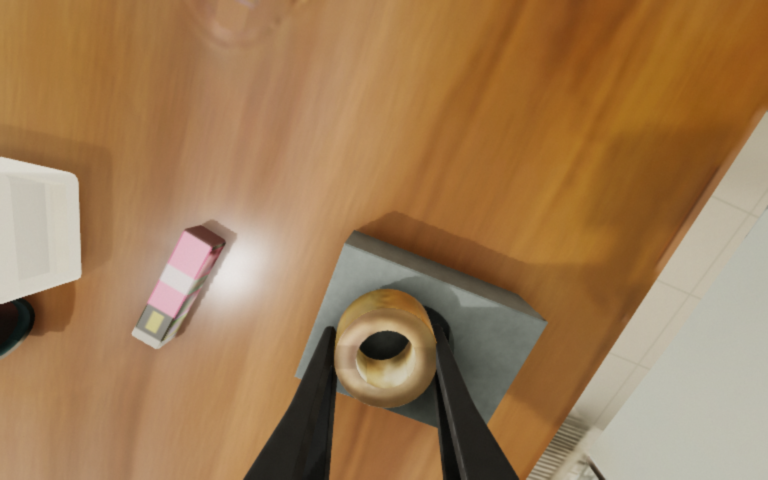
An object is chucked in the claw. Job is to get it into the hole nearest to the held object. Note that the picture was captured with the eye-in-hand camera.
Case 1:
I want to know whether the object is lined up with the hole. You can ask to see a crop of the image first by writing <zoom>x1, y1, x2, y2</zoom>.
<zoom>220, 150, 500, 430</zoom>
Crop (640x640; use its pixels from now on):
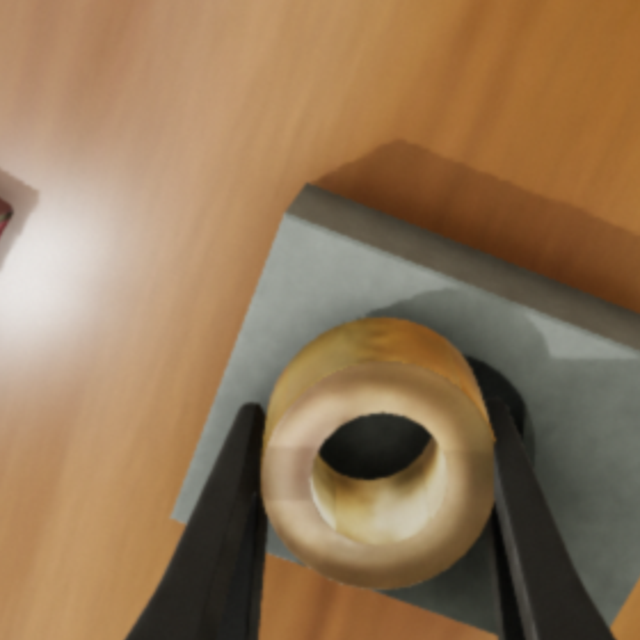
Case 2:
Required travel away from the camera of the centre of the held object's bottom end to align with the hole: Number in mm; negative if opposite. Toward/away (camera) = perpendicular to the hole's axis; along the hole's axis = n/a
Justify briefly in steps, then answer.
Leading end at (371, 423), hole at (420, 459)
Gap along the axis ≈ 0.9 mm
Pushed straight in, it lands at (372, 420)
Its miss has a component of 37.8 px toward the camera
Scale that way ≈ 4.38 px/mm
Offset = 37.8 / 4.38 = 8.6 mm
Answer: 8.6
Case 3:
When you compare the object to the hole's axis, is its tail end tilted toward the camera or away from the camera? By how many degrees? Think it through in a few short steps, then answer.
Leading end at (371, 423)
10 mm back along its center line: (370, 454)
If it were straight, that would be at (369, 454)
The difference has a component of 0.4 px away from the camera
At about 4.79 px/mm, that's 0.4 / 4.79 = 0.1 mm
Its tail end leans asin(0.1 / 10) = 1° that way, so its leading end points toward the camera
Answer: Away, 1°
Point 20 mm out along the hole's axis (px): (425, 530)
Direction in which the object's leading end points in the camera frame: [0.02, -0.23, 0.97]
